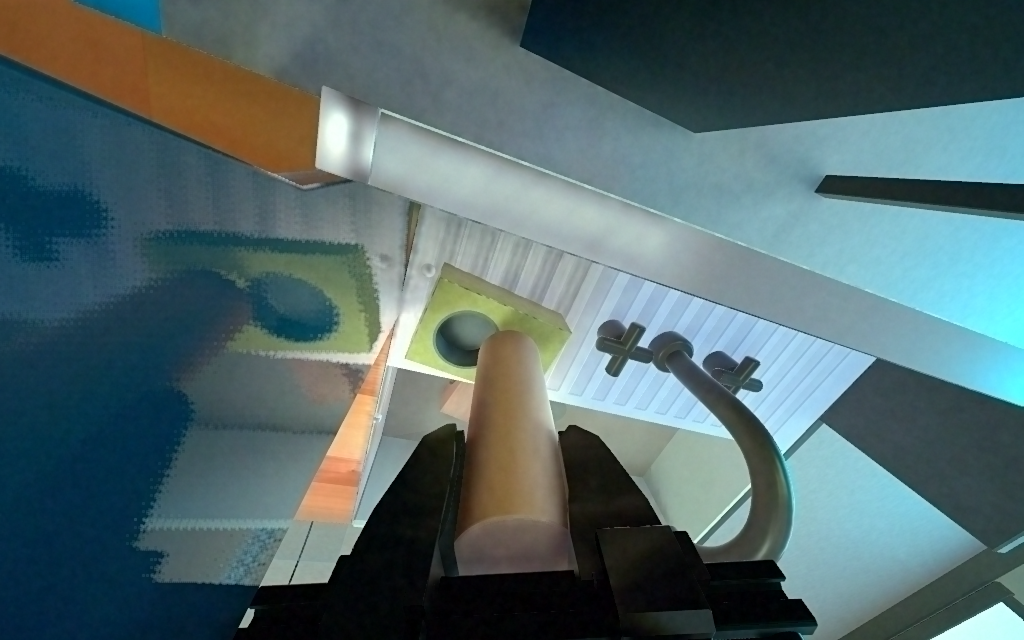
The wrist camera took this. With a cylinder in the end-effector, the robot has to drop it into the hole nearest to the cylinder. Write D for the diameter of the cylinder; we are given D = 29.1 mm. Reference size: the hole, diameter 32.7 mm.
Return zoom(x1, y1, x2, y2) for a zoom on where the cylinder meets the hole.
zoom(250, 230, 660, 640)
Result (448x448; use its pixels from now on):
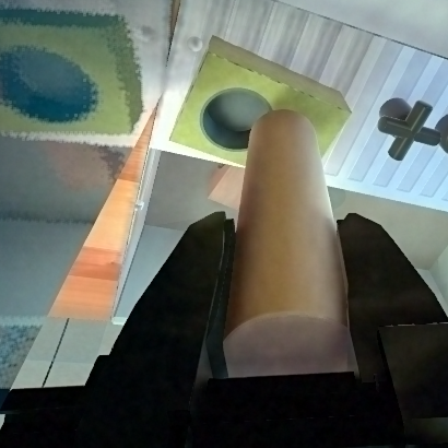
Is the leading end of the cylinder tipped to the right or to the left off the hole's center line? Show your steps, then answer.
Leading end at (282, 139)
50 mm back along its center line: (285, 221)
If it were straight, that would be at (298, 228)
The difference has a component of 12.7 px to the left
At about 3.23 px/mm, that's 12.7 / 3.23 = 3.9 mm
Its back end leans asin(3.9 / 50) = 4° that way, so its leading end points to the right
=> right
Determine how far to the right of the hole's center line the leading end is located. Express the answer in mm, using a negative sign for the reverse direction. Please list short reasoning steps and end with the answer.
Leading end at (282, 139), hole at (237, 121)
Gap along the axis ≈ 17.9 mm
Pushed straight in, it lands at (279, 118)
Its miss has a component of 42.0 px to the right
Scale that way ≈ 2.08 px/mm
Offset = 42.0 / 2.08 = 20.2 mm
=> 20.2
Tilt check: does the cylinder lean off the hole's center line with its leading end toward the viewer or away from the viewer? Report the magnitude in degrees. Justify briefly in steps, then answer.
If it were straight, the cylinder would be seen about 34° from end-on
It's seen about 30° from end-on
Its back end leans 34 - 30 = 4° toward the viewer, so its leading end points away from the viewer
=> 4° away
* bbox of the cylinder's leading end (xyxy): [249, 109, 316, 167]
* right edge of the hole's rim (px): (271, 118)
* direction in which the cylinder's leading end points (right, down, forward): [-0.03, -0.40, 0.92]
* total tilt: 6°
